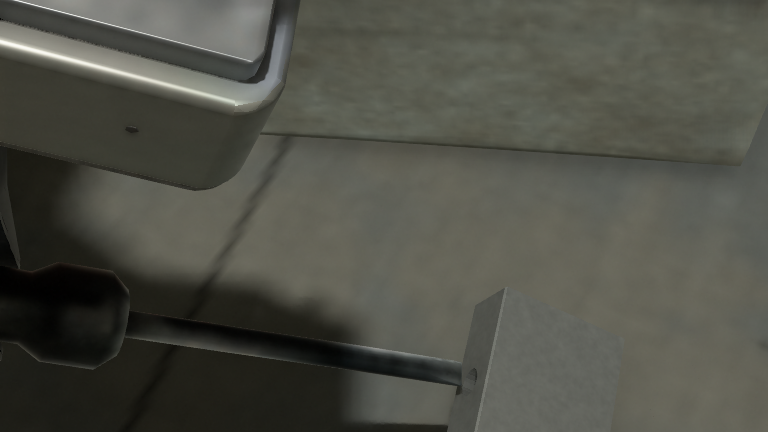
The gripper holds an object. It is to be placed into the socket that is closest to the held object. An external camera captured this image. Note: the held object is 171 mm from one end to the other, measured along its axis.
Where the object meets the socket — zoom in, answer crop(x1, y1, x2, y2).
crop(330, 242, 520, 432)
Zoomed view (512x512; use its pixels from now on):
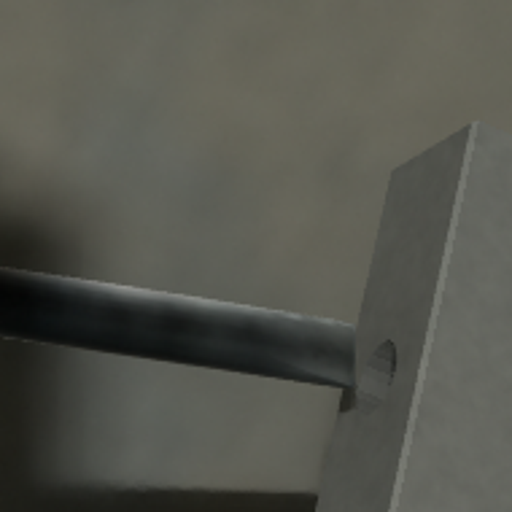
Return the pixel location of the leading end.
(354, 357)
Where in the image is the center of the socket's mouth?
(377, 378)
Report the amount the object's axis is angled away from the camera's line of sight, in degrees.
66 degrees
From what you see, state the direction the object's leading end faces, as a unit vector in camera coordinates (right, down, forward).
[0.92, 0.20, 0.34]
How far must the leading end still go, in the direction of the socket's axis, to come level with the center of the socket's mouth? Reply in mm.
3.5 mm
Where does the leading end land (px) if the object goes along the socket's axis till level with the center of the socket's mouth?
(389, 371)
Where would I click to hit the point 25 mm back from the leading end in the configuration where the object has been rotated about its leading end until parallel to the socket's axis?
(97, 249)
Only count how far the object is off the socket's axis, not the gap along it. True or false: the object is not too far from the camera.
True
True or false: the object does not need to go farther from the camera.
False
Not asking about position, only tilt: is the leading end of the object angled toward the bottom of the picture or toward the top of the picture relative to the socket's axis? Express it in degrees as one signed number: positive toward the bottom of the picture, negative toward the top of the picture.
-12
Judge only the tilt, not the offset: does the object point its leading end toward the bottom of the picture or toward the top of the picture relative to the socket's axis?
Up
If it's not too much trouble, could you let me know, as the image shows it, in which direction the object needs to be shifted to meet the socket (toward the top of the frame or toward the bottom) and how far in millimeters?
Toward the bottom of the frame, 0.9 mm
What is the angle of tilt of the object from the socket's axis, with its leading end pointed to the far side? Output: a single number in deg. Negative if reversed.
3
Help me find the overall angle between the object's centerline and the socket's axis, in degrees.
12 degrees
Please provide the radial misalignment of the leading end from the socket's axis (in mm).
2.2 mm
